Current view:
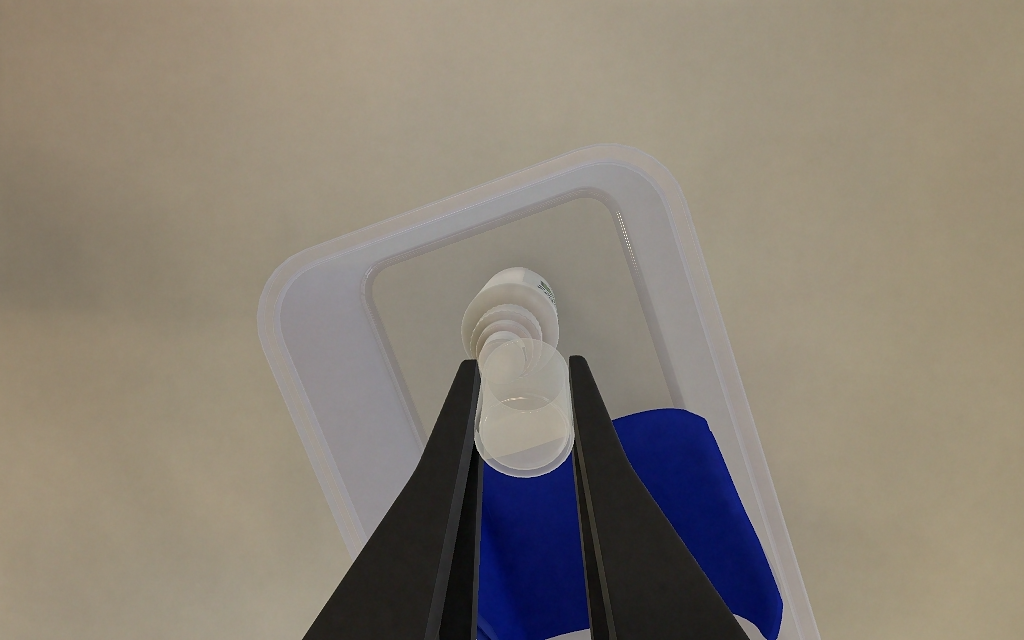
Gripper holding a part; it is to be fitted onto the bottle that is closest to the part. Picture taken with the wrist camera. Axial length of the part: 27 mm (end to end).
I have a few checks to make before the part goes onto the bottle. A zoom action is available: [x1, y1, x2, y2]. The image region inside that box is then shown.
[450, 300, 620, 470]
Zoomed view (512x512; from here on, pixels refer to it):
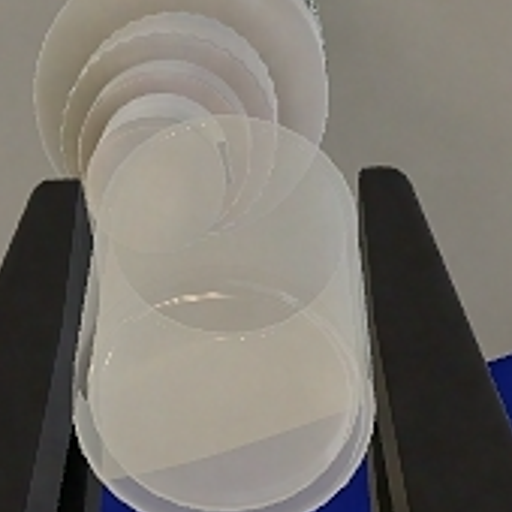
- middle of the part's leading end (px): [227, 229]
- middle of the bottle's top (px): [154, 188]
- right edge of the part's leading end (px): [358, 230]
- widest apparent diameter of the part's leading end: 261 px
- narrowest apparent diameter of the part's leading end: 228 px
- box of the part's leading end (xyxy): [98, 112, 357, 340]
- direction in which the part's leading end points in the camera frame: [0.03, -0.40, 0.92]
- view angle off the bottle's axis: 14.2°
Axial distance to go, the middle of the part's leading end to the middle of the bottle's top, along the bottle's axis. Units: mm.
Can't tell exactly when looking along the axis: probably 11 to 30 mm. A side view would settle it.
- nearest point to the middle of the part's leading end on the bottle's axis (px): [134, 258]
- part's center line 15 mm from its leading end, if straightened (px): [222, 281]
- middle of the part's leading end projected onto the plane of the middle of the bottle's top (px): [234, 163]
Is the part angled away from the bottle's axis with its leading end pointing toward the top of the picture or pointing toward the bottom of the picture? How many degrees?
13.9° up
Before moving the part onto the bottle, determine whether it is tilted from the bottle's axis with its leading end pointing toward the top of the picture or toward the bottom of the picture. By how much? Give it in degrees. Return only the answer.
13.9° up
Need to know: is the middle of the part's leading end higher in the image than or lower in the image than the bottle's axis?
higher
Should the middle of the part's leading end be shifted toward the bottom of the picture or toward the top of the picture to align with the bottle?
down
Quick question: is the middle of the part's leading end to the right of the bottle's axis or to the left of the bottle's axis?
right
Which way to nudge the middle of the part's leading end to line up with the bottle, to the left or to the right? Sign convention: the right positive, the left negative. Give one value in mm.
-7.7
